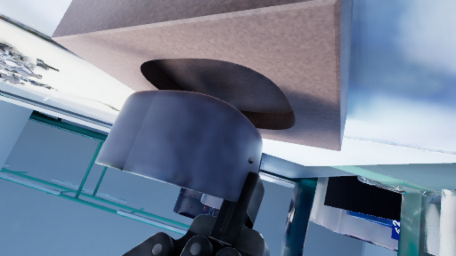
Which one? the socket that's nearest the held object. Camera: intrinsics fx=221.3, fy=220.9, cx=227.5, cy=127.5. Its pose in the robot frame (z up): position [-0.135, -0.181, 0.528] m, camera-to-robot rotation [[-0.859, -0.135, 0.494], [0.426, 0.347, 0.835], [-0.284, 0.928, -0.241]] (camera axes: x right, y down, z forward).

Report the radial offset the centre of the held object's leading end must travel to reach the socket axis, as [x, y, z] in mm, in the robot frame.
[-14.7, -5.4, 0.0]
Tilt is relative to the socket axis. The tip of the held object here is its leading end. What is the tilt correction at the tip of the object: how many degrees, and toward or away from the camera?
3.6° toward the camera
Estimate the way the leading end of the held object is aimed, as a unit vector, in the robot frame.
[0.05, 0.04, -1.00]
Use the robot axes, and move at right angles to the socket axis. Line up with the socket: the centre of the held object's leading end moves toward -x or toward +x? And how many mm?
15 mm -x
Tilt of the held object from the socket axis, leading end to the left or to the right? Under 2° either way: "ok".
ok
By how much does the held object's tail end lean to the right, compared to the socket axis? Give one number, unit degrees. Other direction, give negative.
1.0
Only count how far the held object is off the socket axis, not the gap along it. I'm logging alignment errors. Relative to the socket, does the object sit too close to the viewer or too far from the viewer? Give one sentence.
It sits too far from the viewer.
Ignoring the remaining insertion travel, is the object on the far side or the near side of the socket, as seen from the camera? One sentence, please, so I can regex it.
It is on the far side.
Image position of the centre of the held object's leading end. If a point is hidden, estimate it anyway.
[200, 118]
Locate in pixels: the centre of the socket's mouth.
[220, 101]
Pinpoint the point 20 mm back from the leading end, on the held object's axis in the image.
[190, 148]
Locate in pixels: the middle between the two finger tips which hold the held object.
[250, 178]
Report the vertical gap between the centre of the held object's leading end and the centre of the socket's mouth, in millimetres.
11
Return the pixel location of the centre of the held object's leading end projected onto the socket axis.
[215, 118]
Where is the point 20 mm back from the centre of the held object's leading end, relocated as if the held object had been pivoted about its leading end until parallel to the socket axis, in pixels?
[190, 148]
